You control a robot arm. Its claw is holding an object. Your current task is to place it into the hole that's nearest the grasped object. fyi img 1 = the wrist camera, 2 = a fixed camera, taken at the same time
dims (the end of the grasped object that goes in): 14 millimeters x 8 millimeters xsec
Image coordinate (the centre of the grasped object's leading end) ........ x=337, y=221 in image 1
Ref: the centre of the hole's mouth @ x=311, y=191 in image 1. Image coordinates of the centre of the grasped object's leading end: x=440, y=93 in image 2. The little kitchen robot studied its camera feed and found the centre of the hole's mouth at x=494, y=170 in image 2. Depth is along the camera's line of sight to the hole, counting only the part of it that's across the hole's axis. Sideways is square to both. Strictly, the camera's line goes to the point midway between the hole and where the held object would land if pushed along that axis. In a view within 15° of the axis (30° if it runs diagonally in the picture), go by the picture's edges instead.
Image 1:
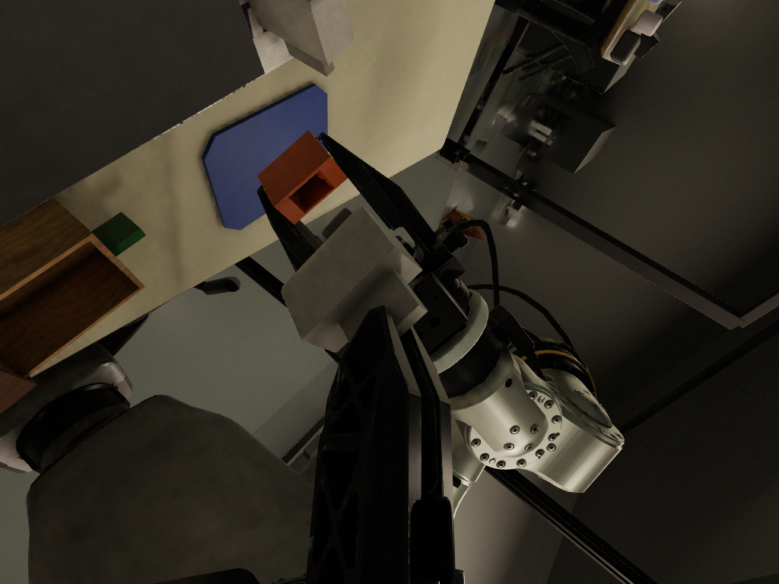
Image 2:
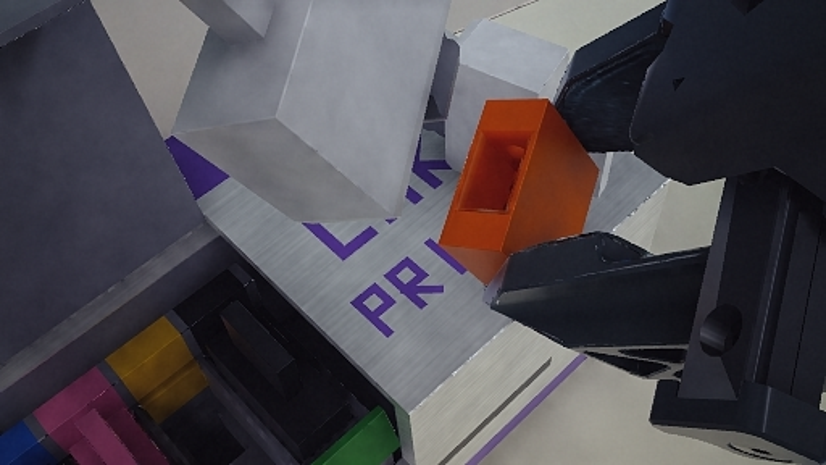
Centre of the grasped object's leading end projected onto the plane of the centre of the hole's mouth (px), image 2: x=505, y=163

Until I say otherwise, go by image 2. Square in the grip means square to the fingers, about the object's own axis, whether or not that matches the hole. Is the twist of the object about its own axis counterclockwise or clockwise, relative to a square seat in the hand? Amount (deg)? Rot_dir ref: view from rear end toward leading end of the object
0 degrees

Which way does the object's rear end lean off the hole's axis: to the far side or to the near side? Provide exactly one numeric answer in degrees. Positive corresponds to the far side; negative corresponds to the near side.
0
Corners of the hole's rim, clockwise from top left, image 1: x=290, y=196, x=319, y=171, x=332, y=187, x=305, y=210
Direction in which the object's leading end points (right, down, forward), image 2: [0.52, 0.43, 0.74]
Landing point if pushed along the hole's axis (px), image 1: x=317, y=191
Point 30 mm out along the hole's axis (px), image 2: x=410, y=83

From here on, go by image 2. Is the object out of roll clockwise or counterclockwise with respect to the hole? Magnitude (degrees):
Counterclockwise, 7 degrees
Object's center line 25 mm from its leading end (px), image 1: x=362, y=258
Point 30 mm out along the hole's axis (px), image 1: x=336, y=229

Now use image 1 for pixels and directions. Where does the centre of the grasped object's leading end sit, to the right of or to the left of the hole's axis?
Right

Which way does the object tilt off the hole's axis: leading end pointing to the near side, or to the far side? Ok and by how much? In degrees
0 degrees
